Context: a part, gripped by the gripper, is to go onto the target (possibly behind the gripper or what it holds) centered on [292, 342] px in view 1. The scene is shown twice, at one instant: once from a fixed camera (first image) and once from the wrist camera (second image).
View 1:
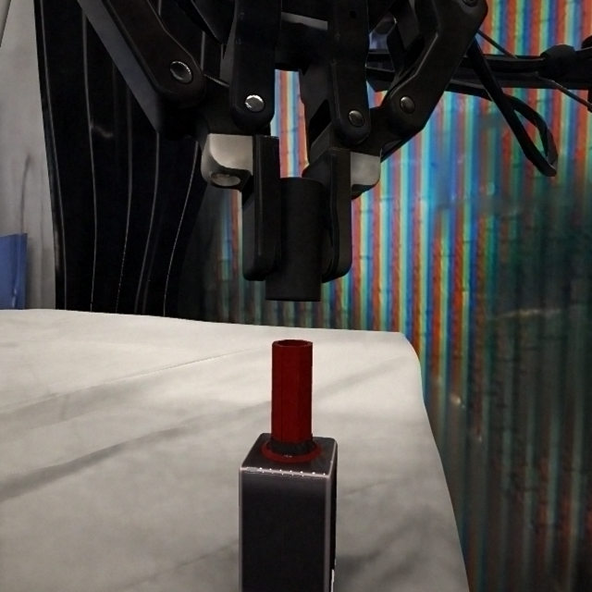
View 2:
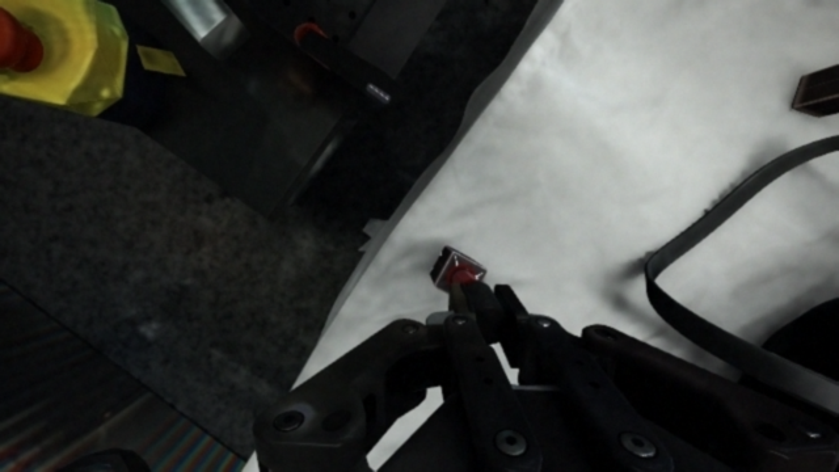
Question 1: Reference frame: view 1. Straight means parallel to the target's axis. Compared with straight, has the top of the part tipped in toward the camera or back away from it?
It has tipped 7.3 degrees back away from the camera.
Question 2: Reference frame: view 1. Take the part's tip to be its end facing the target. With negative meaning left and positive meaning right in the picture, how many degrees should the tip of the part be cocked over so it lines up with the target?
1.9°
